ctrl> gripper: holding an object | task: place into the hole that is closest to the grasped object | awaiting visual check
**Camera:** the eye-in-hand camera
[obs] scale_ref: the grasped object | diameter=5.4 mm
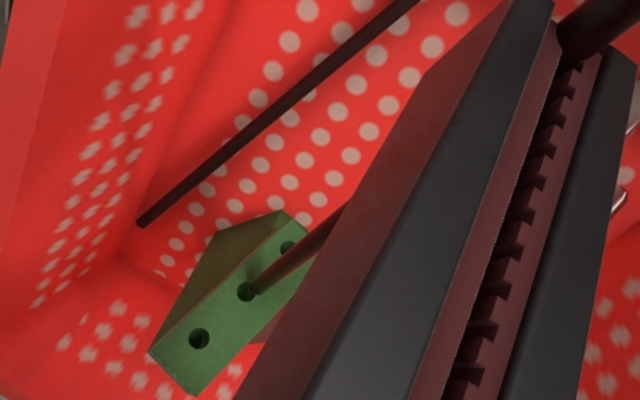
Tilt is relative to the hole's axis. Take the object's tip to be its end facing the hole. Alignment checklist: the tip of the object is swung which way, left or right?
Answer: left
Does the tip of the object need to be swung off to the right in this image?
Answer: Yes.
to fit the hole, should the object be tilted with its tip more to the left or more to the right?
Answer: right
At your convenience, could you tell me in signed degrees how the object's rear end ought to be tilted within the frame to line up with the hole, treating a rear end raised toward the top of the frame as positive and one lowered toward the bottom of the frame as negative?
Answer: -6°
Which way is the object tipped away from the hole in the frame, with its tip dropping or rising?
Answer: dropping
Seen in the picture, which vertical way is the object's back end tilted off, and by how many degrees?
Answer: Up, 6°
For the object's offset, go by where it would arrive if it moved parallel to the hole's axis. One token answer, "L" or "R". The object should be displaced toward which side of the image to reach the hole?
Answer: L
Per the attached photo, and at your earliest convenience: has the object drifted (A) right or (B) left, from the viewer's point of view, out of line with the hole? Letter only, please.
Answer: A
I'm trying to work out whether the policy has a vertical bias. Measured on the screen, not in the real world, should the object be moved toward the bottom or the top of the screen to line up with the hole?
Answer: Bottom
